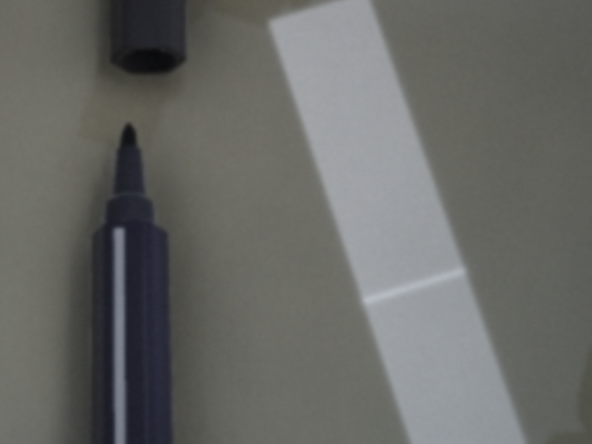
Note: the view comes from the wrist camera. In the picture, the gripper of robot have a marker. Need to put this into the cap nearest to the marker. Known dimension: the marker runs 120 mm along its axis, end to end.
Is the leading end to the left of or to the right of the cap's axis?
Left

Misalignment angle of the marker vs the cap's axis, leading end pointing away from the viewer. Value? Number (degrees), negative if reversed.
10
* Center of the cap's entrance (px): (148, 61)
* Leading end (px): (128, 122)
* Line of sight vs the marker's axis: 60 deg
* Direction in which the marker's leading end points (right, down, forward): [-0.01, -0.96, 0.28]
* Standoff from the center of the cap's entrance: 10 mm
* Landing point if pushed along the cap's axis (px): (128, 60)
